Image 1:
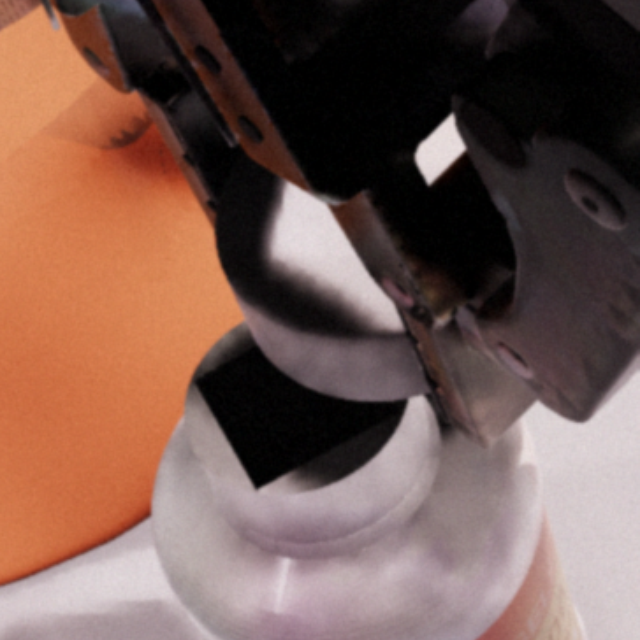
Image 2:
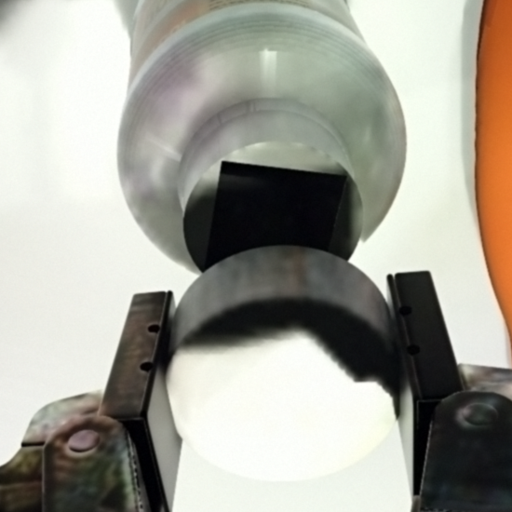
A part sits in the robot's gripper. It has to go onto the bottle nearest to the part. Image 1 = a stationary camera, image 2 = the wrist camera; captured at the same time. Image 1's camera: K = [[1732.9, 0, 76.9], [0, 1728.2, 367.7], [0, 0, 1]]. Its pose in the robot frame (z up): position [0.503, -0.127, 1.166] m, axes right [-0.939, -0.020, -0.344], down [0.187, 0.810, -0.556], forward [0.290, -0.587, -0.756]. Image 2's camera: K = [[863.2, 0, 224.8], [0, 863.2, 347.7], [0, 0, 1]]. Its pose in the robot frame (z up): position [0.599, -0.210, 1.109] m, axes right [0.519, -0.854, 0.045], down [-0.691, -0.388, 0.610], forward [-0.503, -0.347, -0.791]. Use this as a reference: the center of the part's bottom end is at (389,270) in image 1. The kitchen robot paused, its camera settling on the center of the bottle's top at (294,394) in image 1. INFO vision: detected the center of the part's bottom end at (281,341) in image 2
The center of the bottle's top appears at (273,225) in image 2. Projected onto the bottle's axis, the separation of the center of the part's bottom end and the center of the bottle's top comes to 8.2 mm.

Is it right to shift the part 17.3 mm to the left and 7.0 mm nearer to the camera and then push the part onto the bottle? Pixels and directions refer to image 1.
No. Tilt the part's back end 4° further from the camera, pivoting on its leading end. Then make that move, and push it straight on.
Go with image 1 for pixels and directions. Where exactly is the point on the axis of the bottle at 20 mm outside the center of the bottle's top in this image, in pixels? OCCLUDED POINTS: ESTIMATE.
(254,306)
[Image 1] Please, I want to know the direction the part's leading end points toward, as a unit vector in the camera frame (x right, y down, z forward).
[0.32, 0.50, 0.80]
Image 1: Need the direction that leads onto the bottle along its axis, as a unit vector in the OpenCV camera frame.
[0.34, 0.56, 0.76]
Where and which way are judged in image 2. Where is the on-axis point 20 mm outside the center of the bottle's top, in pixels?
(285,291)
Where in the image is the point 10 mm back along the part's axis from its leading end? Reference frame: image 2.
(282,377)
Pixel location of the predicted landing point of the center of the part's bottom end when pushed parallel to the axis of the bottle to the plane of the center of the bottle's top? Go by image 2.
(277,314)
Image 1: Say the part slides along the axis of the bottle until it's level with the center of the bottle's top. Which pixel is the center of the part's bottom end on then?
(401,307)
